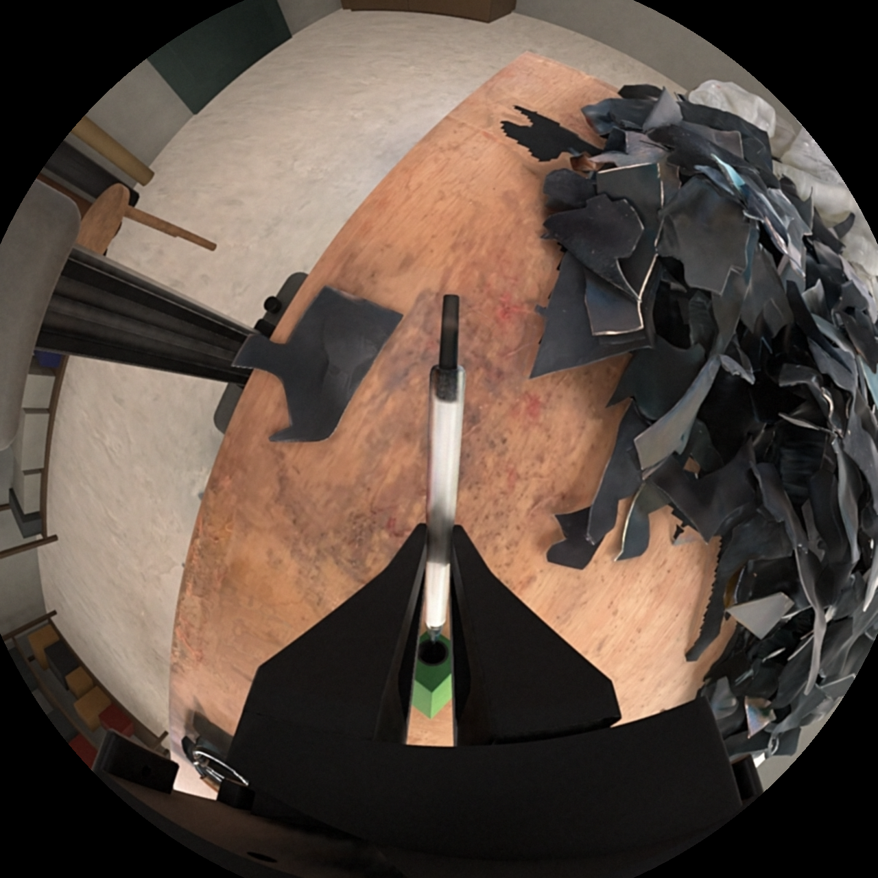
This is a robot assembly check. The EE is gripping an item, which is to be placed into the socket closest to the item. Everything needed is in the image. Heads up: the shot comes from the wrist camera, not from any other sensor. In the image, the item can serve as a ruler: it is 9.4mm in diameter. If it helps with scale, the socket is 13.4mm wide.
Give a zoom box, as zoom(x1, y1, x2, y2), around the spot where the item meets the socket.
zoom(380, 600, 480, 700)
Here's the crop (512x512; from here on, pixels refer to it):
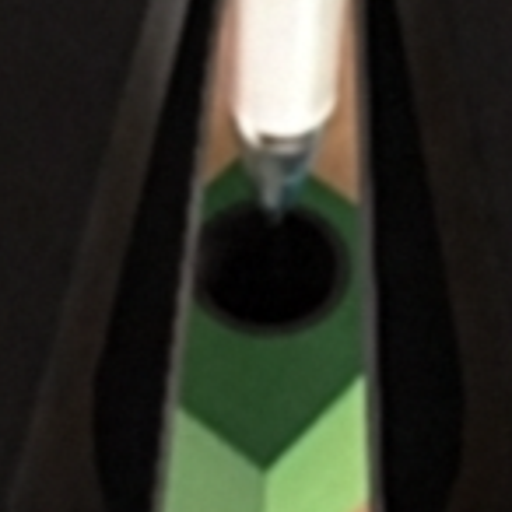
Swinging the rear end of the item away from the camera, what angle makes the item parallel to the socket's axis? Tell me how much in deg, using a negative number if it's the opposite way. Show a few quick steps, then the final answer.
Leading end at [272, 224]
30 mm back along its center line: [282, 58]
If it were straight, that would be at [280, 61]
The difference has a component of 2.8 px away from the camera
At about 9.63 px/mm, that's 2.8 / 9.63 = 0.3 mm
Its rear end leans asin(0.3 / 30) = 1° that way, so its leading end points towards the camera
Answer: -1
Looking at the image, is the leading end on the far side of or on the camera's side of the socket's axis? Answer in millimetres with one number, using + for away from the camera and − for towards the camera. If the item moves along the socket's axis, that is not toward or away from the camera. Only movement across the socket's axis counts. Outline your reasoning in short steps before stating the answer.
Leading end at [272, 224], socket at [268, 266]
Gap along the axis ≈ 2.8 mm
Pushed straight in, it lands at [272, 237]
Its miss has a component of 29.5 px away from the camera
Scale that way ≈ 8.67 px/mm
Offset = 29.5 / 8.67 = 3.4 mm
Answer: 3.4
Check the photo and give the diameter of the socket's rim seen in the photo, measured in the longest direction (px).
141 px
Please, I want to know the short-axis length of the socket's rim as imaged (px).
117 px
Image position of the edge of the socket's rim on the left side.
[197, 262]
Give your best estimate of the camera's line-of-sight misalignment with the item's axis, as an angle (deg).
29 degrees
